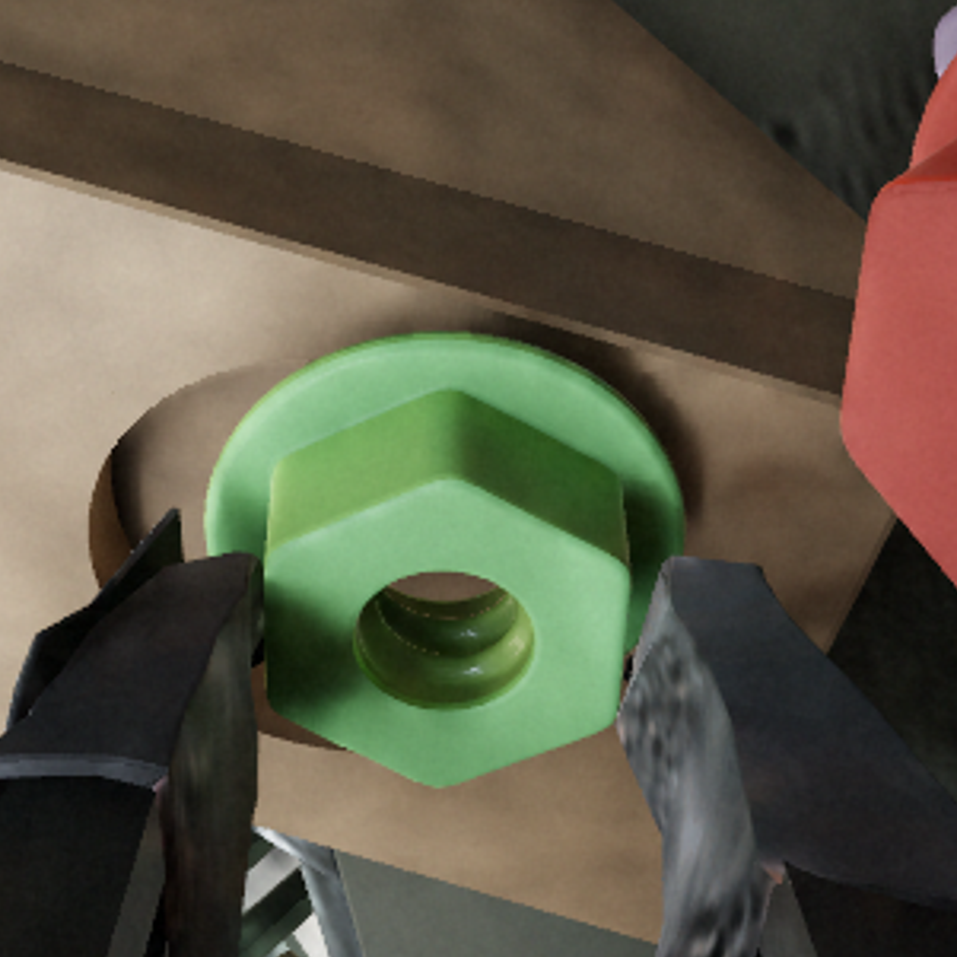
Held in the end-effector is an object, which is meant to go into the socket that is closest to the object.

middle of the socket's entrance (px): (335, 567)
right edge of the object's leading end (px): (678, 554)
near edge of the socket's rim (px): (369, 365)
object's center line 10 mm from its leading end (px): (443, 613)
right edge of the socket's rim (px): (588, 619)
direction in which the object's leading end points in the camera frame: [0.08, -0.49, 0.87]
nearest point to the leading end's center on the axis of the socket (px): (325, 612)
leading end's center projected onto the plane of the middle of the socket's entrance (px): (449, 478)
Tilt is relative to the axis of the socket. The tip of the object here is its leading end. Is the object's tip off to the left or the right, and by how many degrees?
The left, 6°
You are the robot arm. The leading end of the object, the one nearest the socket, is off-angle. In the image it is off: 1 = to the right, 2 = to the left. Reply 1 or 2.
2
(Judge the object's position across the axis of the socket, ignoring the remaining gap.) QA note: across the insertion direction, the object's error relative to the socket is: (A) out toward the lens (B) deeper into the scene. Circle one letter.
A
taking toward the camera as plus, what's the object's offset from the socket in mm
+11 mm
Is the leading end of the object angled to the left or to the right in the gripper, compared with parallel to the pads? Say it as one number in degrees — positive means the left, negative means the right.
-1
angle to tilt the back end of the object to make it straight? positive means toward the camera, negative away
-3°
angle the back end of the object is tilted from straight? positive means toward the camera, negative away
+3°
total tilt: 6°
